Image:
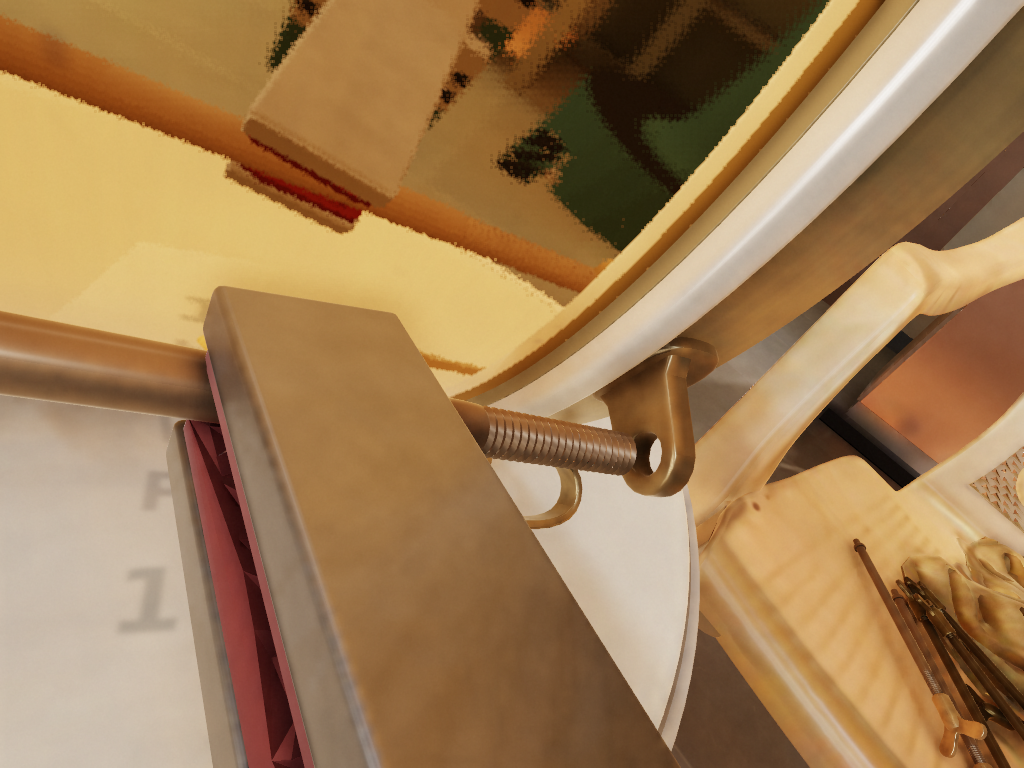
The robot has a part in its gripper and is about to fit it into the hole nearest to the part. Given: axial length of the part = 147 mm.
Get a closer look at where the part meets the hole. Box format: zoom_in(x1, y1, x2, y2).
zoom_in(410, 340, 680, 610)
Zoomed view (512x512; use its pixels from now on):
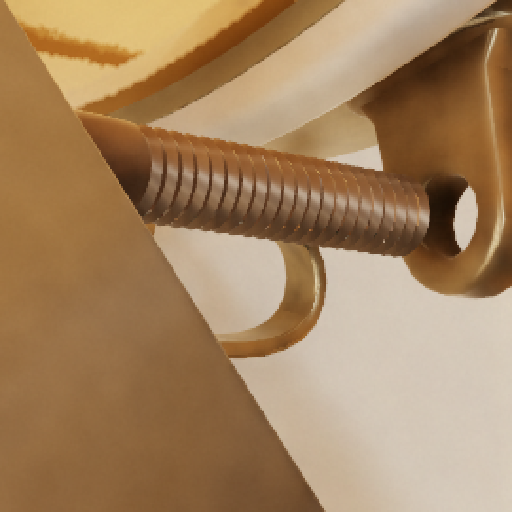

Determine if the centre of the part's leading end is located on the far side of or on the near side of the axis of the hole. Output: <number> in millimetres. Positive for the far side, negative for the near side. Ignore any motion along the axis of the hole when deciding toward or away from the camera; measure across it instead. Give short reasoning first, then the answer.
Leading end at [405, 216], hole at [443, 215]
Gap along the axis ≈ 3.4 mm
Pushed straight in, it lands at [439, 222]
Its miss has a component of 2.7 px to the far side
Scale that way ≈ 8.65 px/mm
Offset = 2.7 / 8.65 = 0.3 mm
=> 0.3

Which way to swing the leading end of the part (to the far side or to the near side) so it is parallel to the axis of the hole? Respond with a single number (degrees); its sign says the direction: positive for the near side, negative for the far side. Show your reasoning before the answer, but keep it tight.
If it were straight, the part would be seen about 50° from end-on
It's seen about 44° from end-on
Its back end leans 50 - 44 = 6° to the near side, so its leading end points to the far side
=> 6

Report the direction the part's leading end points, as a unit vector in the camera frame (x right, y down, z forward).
[0.81, 0.18, 0.55]

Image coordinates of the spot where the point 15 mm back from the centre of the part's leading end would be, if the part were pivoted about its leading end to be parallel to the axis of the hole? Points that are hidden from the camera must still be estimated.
[241, 191]
